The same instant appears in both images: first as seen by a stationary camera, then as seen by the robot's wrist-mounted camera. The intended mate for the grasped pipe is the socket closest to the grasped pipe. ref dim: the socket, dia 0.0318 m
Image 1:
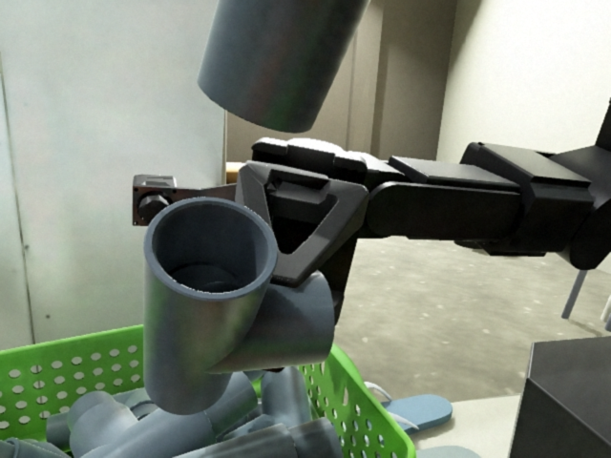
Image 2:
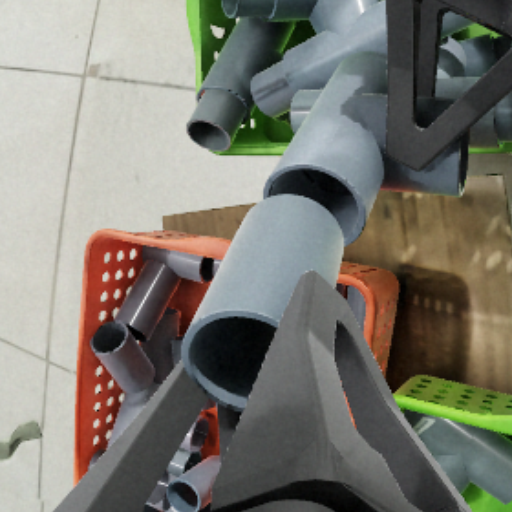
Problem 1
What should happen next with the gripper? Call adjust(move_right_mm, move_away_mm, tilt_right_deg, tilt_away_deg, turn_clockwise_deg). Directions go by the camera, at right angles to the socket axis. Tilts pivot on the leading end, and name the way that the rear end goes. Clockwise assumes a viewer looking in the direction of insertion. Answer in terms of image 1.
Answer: adjust(-2.9, -17.5, -7, -12, 0)
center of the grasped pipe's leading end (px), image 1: (257, 101)
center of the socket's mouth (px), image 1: (214, 243)
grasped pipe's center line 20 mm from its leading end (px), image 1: (286, 20)
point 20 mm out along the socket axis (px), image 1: (224, 193)
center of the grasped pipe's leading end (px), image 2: (291, 241)
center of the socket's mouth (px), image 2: (313, 208)
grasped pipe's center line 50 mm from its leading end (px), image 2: (253, 348)
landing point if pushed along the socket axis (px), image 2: (327, 171)
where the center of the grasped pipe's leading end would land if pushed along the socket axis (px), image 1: (233, 203)
